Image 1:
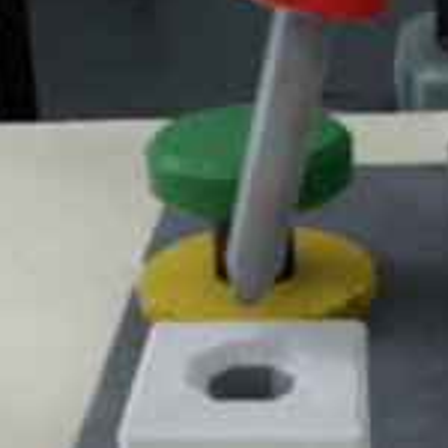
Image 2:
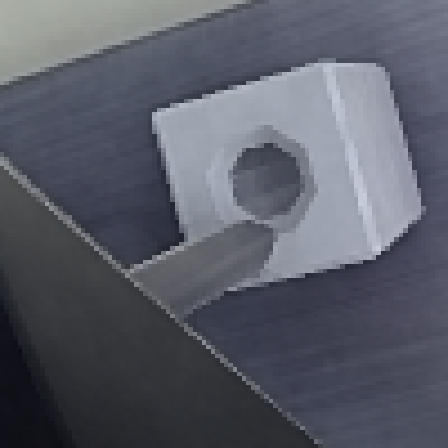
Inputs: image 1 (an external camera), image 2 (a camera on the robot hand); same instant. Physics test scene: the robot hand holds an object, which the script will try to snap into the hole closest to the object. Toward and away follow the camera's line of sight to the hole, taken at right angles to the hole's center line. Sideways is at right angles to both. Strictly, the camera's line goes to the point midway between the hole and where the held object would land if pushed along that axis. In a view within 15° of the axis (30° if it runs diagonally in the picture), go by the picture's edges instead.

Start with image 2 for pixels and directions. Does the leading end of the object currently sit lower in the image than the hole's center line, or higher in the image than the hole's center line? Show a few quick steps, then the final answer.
Leading end at (267, 235), hole at (260, 183)
Gap along the axis ≈ 4.6 mm
Pushed straight in, it lands at (278, 229)
Its miss has a component of 50.0 px toward the bottom of the picture
Scale that way ≈ 8.34 px/mm
Offset = 50.0 / 8.34 = 6.0 mm
So: lower

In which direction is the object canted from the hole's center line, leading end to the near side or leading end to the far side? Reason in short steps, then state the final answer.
If it were straight, the object would be seen about 19° from end-on
It's seen about 33° from end-on
Its back end leans 33 - 19 = 14° to the far side, so its leading end points to the near side
So: near side
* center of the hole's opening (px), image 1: (249, 369)
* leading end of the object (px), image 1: (245, 303)
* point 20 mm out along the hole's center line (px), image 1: (238, 188)
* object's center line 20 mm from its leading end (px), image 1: (282, 125)
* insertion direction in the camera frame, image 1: [0.06, 0.94, 0.33]
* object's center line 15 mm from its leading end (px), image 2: (196, 272)
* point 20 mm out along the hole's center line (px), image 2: (201, 203)
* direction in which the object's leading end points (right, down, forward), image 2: [0.56, -0.17, 0.81]
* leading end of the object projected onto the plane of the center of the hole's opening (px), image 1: (247, 342)
